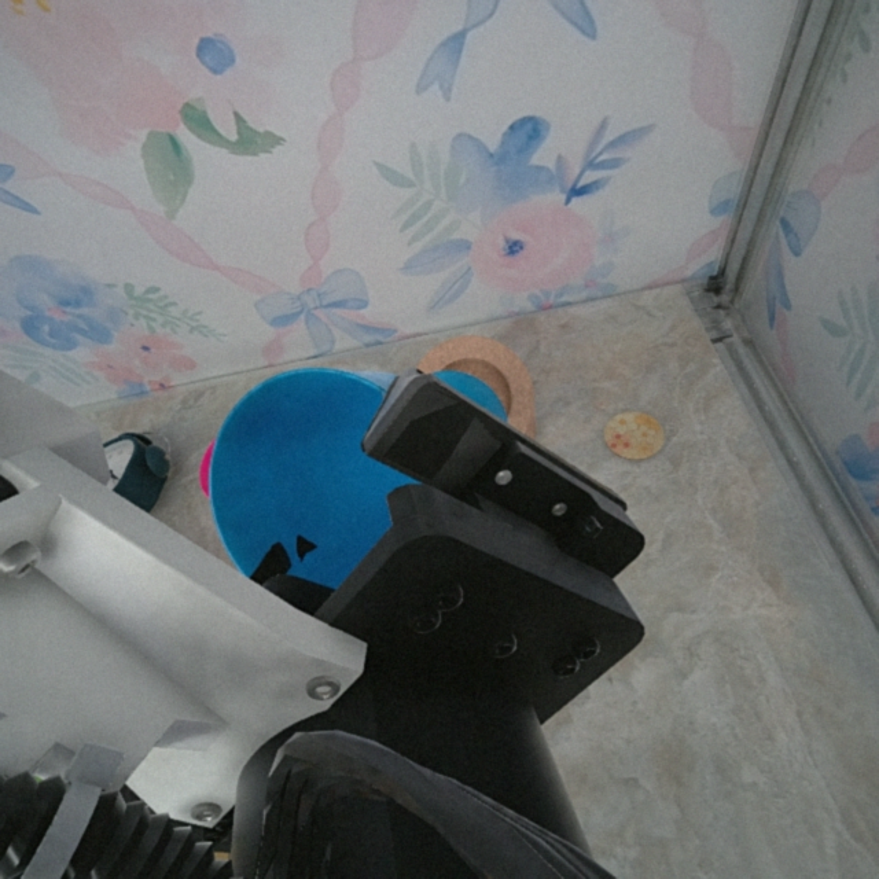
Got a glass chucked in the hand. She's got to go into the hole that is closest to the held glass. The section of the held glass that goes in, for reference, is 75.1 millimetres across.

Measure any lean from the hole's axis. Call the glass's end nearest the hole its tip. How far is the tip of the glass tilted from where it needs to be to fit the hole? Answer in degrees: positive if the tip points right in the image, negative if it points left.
+6°
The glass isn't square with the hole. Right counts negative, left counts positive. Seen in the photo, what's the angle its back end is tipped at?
6°
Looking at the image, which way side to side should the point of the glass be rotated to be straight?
Left
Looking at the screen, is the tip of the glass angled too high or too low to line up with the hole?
Too high
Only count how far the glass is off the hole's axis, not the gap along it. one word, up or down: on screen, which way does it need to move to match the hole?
up
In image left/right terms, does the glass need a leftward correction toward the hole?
Yes
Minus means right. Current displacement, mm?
-4.8 mm
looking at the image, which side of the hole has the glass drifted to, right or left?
right
